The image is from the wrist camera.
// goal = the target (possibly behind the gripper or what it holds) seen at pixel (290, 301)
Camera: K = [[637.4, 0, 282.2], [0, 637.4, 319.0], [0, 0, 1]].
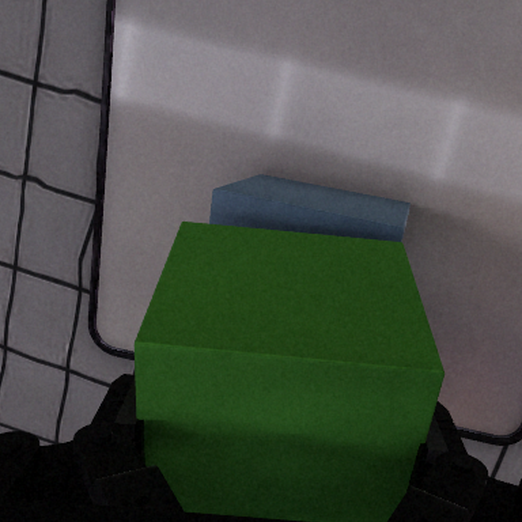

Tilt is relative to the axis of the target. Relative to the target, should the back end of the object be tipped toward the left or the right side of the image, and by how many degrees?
Toward the left side, 10 degrees

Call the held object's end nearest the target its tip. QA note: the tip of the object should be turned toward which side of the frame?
Right

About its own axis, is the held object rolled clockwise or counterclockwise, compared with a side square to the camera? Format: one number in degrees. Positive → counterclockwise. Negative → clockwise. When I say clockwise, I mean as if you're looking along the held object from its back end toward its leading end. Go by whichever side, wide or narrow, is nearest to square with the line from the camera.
-3

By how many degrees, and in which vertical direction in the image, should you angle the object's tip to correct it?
14° down

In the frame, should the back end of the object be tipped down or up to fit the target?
up

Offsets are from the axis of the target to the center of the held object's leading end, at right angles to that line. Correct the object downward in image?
No

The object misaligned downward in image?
Yes

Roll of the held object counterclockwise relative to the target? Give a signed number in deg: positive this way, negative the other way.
3

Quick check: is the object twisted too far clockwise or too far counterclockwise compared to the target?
counterclockwise

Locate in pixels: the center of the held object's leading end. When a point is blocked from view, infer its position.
[283, 322]

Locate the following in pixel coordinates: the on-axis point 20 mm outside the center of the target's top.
[278, 317]

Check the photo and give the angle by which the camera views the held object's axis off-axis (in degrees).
32°

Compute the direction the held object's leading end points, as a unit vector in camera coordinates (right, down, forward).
[0.02, -0.52, 0.85]

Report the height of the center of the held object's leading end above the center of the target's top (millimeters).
15 mm

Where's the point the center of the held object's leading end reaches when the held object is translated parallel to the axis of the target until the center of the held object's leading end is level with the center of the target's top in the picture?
[291, 310]

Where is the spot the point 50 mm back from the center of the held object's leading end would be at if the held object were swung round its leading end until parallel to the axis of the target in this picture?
[245, 375]
